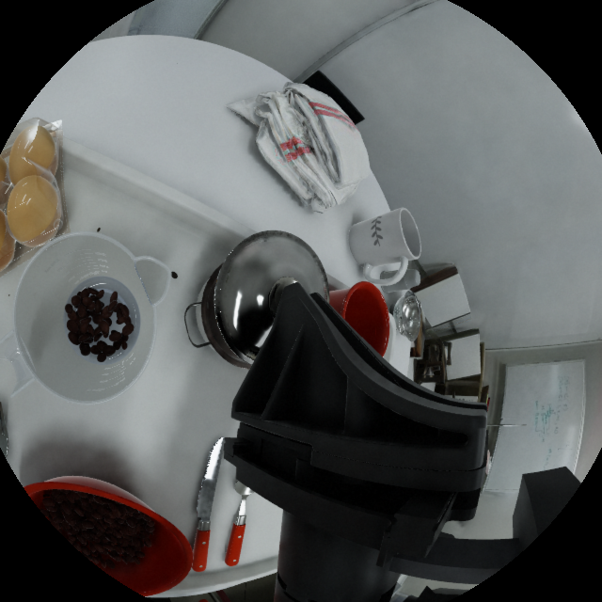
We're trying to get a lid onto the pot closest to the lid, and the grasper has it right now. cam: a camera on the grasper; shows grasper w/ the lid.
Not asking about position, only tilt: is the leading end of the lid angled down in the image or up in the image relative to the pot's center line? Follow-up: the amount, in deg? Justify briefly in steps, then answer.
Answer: Leading end at (281, 300)
10 mm back along its center line: (290, 300)
If it were straight, that would be at (290, 298)
The difference has a component of 1.9 px down in the image
At about 1.61 px/mm, that's 1.9 / 1.61 = 1.2 mm
Its back end leans asin(1.2 / 10) = 7° that way, so its leading end points up in the image
Answer: 7° up

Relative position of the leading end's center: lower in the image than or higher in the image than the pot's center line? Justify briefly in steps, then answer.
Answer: Leading end at (281, 300), pot at (257, 310)
Gap along the axis ≈ 45.5 mm
Pushed straight on, it lands at (248, 305)
Its miss has a component of 6.7 px up in the image
Scale that way ≈ 1.21 px/mm
Offset = 6.7 / 1.21 = 5.5 mm
Answer: higher

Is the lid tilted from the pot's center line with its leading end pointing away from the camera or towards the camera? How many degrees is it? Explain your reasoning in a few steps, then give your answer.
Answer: Leading end at (281, 300)
10 mm back along its center line: (290, 300)
If it were straight, that would be at (290, 298)
The difference has a component of 0.3 px towards the camera
At about 1.25 px/mm, that's 0.3 / 1.25 = 0.2 mm
Its back end leans asin(0.2 / 10) = 1° that way, so its leading end points away from the camera
Answer: 1° away

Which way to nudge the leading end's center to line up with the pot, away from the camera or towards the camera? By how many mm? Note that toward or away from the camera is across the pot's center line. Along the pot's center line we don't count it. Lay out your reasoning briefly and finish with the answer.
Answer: Leading end at (281, 300), pot at (257, 310)
Gap along the axis ≈ 45.5 mm
Pushed straight on, it lands at (248, 305)
Its miss has a component of 8.7 px towards the camera
Scale that way ≈ 1.05 px/mm
Offset = 8.7 / 1.05 = 8.3 mm
Answer: 8.3 mm away

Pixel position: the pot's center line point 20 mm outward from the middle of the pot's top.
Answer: (271, 309)
